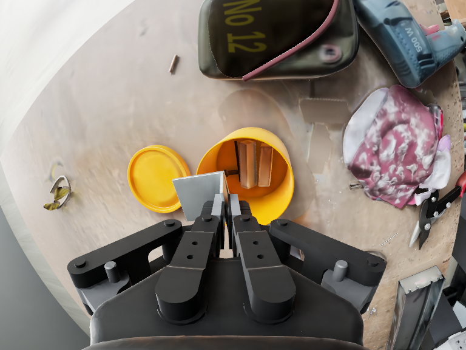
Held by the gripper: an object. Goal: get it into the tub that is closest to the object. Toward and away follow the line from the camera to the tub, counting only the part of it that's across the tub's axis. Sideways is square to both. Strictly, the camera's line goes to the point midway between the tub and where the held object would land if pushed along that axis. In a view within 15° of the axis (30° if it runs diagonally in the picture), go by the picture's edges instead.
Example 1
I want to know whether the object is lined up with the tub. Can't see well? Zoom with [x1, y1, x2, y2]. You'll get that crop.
[130, 30, 370, 270]
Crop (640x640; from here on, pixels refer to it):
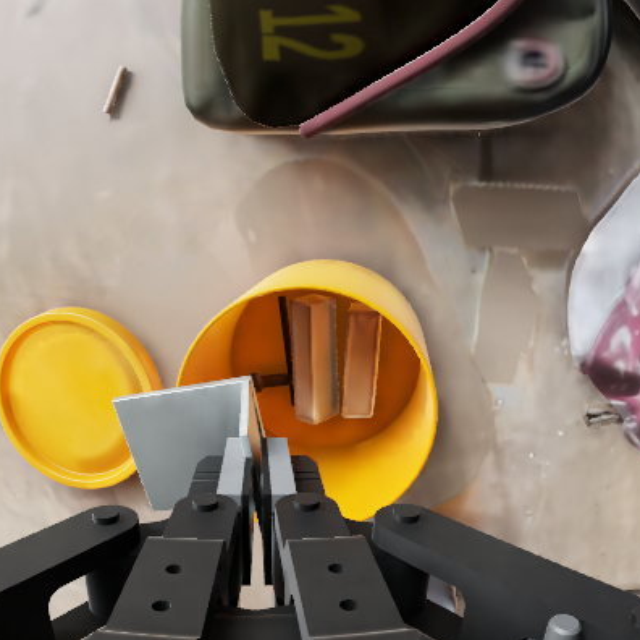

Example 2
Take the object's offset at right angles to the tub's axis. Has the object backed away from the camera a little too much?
No

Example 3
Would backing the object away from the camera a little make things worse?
No

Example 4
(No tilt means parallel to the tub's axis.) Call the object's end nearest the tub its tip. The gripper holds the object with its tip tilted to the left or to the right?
The tip is tilted to the left.

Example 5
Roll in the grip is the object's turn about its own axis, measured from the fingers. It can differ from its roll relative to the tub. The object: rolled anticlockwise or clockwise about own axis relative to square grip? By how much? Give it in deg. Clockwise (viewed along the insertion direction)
12 degrees anticlockwise

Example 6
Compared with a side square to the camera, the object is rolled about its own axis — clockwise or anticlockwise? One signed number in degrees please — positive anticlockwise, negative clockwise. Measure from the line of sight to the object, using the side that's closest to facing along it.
25

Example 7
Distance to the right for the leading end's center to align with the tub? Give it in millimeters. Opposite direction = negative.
27
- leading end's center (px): (198, 447)
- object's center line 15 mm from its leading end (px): (192, 473)
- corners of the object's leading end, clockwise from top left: (113, 397), (250, 371), (278, 493), (152, 513)
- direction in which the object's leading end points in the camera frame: [-0.01, -0.39, 0.92]
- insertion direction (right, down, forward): [0.20, -0.33, 0.92]
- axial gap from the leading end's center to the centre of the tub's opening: 80 mm
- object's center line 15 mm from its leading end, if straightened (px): (180, 470)
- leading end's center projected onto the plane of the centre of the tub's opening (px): (258, 365)
